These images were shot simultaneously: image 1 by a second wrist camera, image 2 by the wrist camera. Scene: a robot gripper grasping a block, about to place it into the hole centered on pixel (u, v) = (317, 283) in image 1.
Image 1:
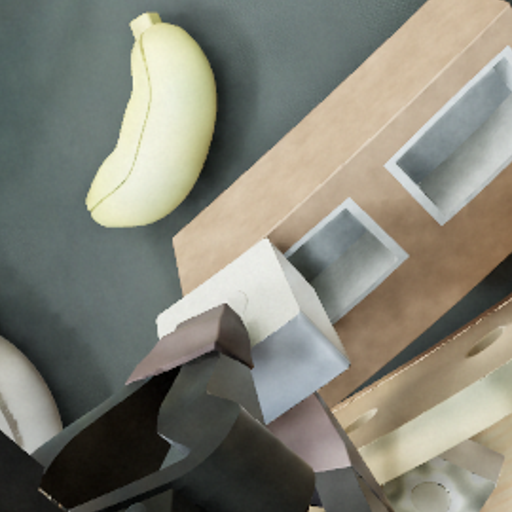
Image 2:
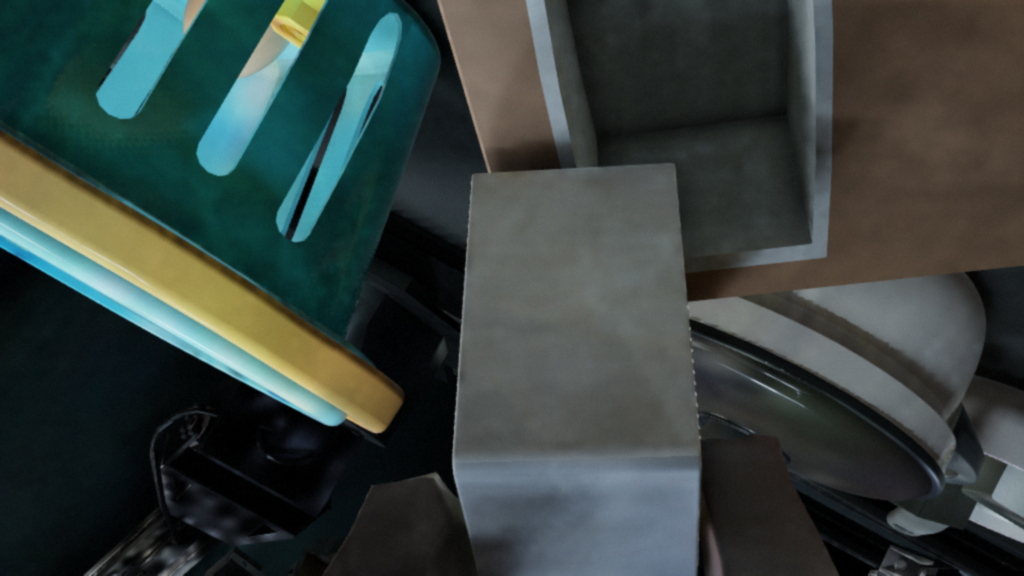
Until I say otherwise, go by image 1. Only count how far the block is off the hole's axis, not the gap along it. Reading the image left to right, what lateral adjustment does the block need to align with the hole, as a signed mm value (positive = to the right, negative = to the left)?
+22.8 mm

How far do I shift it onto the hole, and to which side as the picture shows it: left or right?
22.8 mm to the right

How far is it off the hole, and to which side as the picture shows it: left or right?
22.8 mm to the left

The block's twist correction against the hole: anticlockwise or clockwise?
The twist correction is anticlockwise.

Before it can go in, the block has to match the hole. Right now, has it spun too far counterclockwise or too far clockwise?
clockwise
